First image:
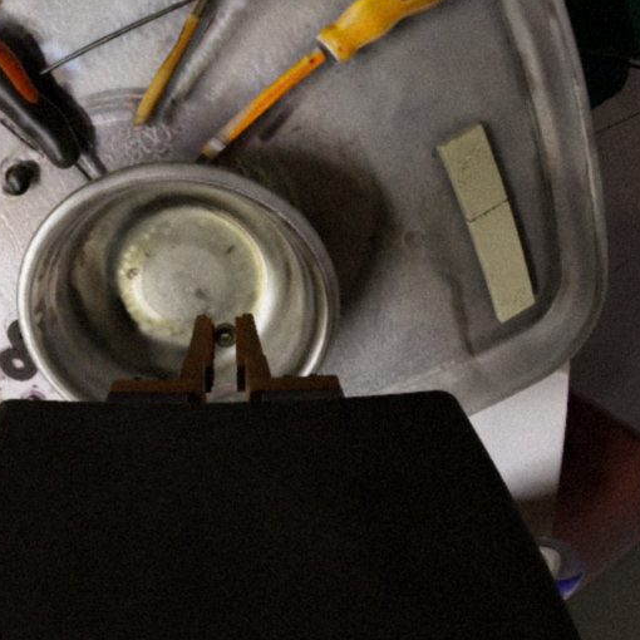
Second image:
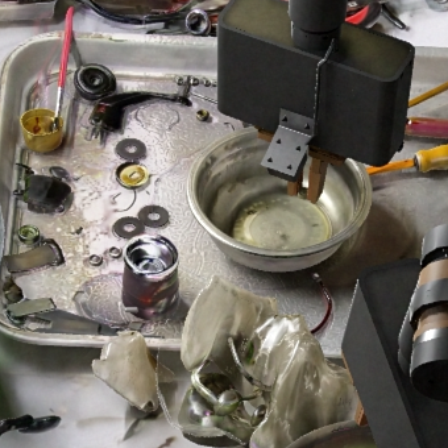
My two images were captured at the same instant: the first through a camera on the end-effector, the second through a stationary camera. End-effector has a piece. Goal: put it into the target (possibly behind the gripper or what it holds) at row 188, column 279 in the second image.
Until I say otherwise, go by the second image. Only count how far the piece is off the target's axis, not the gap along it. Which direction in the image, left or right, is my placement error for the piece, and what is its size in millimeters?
Right, 19.2 mm
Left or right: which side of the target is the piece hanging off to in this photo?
right
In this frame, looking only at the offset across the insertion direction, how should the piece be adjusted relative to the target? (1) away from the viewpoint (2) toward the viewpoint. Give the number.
1
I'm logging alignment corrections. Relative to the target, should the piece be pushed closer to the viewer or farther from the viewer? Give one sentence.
It should be pushed farther from the viewer.
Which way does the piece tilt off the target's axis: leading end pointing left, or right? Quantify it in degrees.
0 deg
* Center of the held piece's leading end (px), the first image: x=225, y=332
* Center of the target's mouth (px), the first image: x=175, y=328
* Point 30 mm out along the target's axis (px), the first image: x=170, y=372
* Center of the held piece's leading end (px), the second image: x=304, y=195
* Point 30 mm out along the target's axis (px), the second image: x=281, y=159
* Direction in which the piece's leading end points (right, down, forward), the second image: [-0.04, 0.71, 0.70]
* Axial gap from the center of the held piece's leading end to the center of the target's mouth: 3.0 mm
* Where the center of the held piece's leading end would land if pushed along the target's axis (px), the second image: x=304, y=198
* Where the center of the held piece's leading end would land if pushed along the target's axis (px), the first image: x=225, y=328
